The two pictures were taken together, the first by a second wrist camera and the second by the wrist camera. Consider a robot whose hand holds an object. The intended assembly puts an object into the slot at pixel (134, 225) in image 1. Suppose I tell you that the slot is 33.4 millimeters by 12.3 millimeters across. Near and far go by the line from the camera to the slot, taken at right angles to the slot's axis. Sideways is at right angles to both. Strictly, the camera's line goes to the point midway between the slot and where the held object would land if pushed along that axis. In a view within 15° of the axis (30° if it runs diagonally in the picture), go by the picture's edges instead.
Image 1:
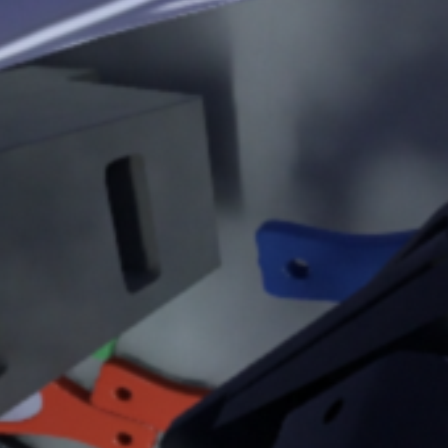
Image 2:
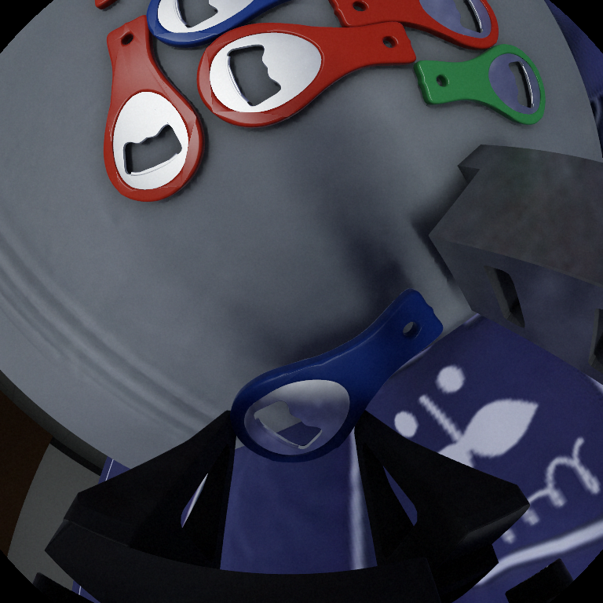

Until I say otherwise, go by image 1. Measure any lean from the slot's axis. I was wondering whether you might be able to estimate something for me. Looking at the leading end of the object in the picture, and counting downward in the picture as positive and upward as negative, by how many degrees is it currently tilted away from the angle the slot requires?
+1.6°

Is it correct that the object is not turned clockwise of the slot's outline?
Yes

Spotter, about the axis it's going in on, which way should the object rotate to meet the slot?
Clockwise

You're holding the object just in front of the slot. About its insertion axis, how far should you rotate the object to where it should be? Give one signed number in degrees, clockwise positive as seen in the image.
+11.0°

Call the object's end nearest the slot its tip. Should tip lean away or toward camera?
away

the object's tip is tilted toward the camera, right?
yes

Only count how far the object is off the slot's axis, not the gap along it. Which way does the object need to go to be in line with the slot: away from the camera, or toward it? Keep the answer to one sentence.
It needs to go toward the camera.

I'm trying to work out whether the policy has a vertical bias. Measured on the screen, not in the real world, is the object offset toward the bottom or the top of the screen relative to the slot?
Bottom

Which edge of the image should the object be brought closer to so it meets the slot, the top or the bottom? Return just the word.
top

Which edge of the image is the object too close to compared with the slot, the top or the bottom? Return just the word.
bottom
